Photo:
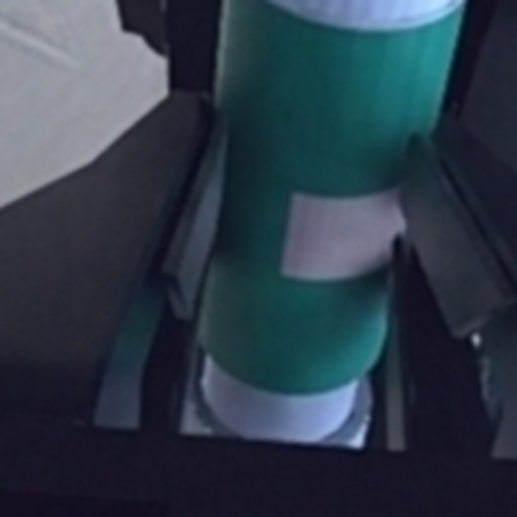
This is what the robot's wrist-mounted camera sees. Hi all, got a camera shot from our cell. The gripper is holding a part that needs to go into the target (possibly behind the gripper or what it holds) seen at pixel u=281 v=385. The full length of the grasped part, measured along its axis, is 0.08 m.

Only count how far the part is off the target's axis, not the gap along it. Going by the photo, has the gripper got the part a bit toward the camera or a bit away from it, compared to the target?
A bit toward the camera, 1.8 mm.

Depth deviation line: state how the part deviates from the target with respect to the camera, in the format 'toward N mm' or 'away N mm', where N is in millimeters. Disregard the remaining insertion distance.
toward 1.8 mm
